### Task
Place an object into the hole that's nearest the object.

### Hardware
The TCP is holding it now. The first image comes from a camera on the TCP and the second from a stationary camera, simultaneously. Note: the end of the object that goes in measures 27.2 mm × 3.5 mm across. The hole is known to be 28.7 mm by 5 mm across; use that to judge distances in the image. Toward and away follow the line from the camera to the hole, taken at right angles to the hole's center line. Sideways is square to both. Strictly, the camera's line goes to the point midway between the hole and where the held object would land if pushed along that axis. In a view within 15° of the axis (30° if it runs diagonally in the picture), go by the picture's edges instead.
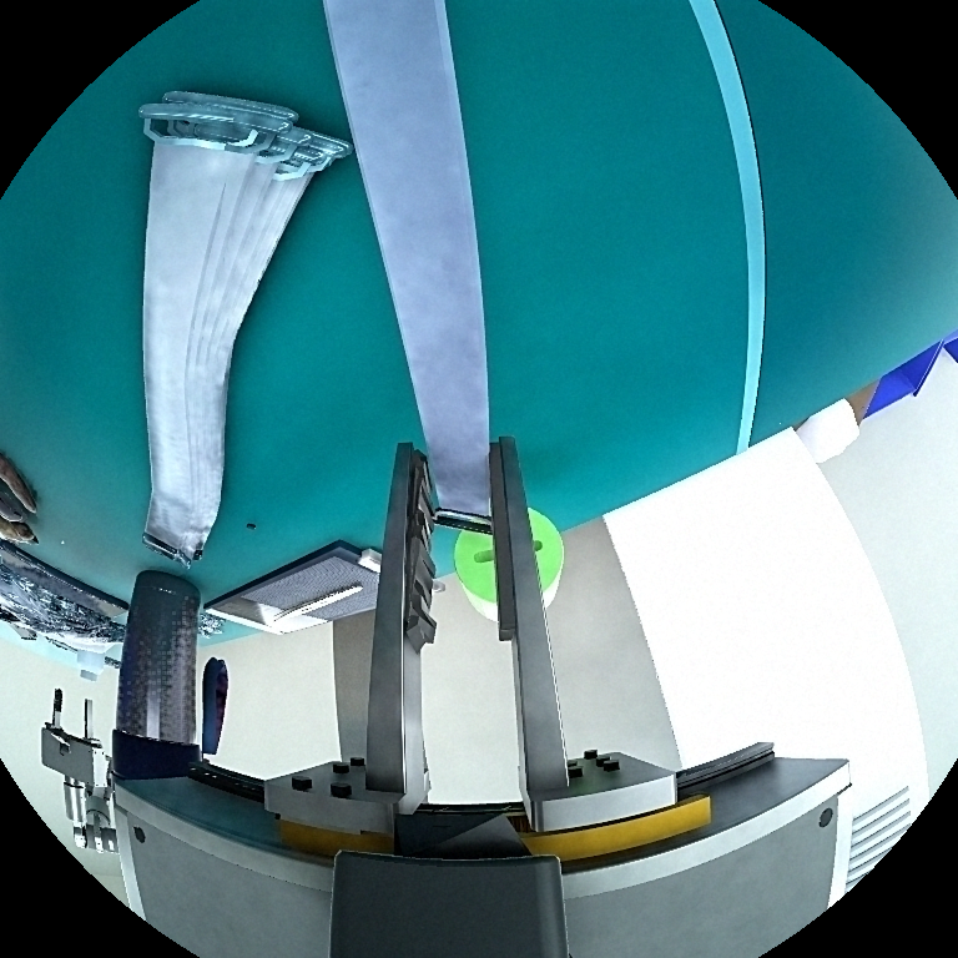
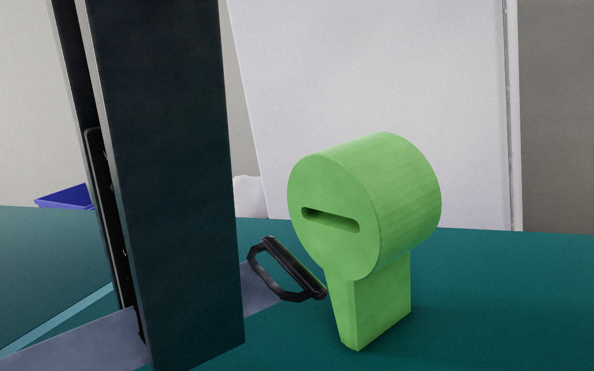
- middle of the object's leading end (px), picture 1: [465, 528]
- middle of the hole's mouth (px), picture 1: [508, 551]
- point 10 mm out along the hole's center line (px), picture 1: [507, 541]
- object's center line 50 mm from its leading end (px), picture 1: [443, 435]
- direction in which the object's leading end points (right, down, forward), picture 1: [0.08, 0.56, 0.82]
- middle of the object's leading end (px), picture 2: [298, 262]
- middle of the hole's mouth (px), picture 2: [328, 219]
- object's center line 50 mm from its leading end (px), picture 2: [117, 350]
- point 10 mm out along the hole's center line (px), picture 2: [305, 230]
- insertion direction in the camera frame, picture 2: [0.76, -0.30, 0.57]
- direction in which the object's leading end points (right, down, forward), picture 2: [0.79, -0.28, 0.55]
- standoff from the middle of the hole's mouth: 25 mm
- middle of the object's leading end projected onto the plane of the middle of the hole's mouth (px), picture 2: [359, 230]
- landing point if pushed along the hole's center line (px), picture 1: [474, 556]

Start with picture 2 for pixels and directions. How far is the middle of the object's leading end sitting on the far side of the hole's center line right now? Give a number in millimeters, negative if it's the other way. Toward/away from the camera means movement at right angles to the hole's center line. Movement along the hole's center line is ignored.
-12

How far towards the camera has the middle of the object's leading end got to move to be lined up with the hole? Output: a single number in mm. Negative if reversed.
-12

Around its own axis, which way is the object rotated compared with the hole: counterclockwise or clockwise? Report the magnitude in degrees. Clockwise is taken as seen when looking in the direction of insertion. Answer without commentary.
clockwise, 23.3°

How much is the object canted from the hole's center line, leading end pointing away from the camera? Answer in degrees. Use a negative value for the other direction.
-1.2

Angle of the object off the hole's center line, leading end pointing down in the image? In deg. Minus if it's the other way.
1.6

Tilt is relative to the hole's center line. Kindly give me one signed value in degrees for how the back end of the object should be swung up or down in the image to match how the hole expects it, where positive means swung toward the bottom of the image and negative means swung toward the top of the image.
+1.6°
